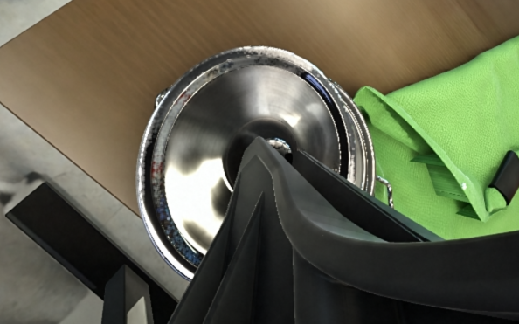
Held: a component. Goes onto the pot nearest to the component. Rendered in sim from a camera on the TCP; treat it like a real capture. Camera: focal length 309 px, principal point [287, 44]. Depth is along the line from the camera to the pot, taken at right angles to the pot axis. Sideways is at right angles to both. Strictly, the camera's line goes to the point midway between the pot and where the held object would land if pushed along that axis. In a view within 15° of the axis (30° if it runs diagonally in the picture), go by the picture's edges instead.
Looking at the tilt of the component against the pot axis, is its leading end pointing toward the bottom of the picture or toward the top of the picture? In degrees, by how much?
up, 0.3°
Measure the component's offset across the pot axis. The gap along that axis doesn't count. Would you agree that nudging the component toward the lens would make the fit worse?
Yes
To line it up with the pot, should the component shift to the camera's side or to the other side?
the other side
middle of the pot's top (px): [297, 168]
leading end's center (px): [262, 157]
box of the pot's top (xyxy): [192, 67, 376, 289]
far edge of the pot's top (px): [375, 189]
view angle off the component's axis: 22.6°
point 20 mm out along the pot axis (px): [319, 174]
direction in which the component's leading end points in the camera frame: [-0.44, 0.21, 0.87]
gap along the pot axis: 10.2 mm
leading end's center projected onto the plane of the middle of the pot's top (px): [254, 155]
